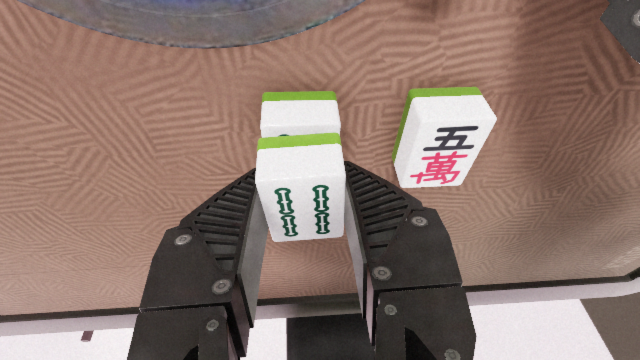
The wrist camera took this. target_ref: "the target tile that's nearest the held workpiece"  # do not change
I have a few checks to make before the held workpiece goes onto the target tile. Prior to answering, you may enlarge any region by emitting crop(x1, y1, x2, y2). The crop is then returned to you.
crop(210, 100, 370, 260)
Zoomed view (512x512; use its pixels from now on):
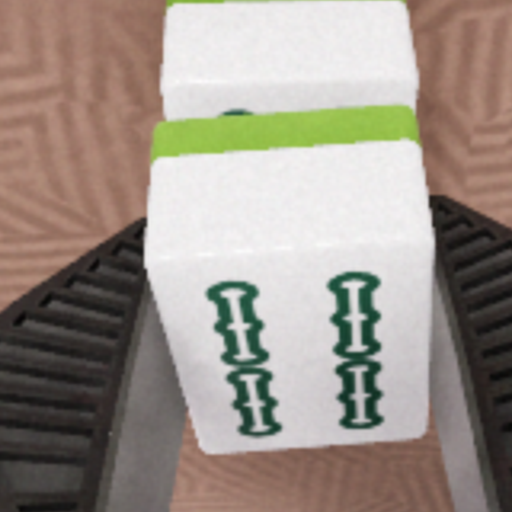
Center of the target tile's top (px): (293, 202)
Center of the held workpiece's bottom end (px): (297, 226)
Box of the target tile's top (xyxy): [158, 75, 422, 303]
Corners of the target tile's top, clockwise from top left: (158, 81), (422, 75), (397, 296), (189, 303)
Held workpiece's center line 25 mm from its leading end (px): (303, 363)
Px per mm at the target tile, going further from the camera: 4.4
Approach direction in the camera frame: [-0.07, -0.77, 0.63]
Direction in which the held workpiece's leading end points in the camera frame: [-0.07, -0.77, 0.63]
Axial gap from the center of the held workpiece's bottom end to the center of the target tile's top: 3.5 mm
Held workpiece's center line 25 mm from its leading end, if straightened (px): (303, 362)
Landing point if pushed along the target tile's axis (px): (296, 209)

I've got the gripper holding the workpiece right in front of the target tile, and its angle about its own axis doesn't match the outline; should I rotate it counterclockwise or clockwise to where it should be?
Rotate it 4° clockwise.

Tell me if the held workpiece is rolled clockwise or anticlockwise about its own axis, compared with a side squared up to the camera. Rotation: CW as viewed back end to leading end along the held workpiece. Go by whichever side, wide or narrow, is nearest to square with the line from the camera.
Anticlockwise
